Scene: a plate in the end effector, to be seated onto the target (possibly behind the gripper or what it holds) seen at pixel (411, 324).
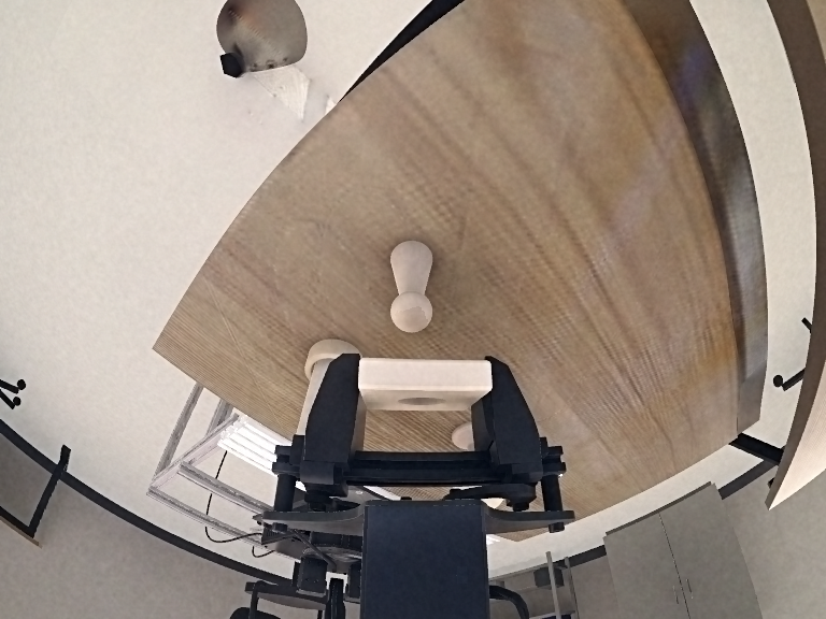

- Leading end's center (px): (421, 375)
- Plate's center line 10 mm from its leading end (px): (421, 401)
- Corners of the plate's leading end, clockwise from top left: (359, 356), (492, 358), (465, 387), (367, 386)
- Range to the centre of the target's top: 17.1 cm
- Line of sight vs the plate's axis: 76°
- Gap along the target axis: 36 mm
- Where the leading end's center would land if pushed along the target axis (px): (419, 316)
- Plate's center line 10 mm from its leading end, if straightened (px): (421, 395)
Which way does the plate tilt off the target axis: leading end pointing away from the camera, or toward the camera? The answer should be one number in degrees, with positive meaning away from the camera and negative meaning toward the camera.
-29
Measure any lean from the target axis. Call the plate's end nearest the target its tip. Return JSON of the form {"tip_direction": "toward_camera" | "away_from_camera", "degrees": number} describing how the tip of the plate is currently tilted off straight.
{"tip_direction": "toward_camera", "degrees": 29}
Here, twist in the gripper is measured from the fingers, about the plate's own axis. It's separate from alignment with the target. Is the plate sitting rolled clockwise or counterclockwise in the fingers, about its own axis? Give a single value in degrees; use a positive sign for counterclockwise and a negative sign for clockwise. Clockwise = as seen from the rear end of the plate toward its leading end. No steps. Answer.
-3
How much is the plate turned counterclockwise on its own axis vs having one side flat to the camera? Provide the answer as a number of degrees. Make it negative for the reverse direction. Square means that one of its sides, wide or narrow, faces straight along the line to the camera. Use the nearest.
-5
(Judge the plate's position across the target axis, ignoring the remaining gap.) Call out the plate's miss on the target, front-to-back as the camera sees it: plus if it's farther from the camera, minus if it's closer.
-5 mm
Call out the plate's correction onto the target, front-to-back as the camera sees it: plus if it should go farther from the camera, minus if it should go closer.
+5 mm
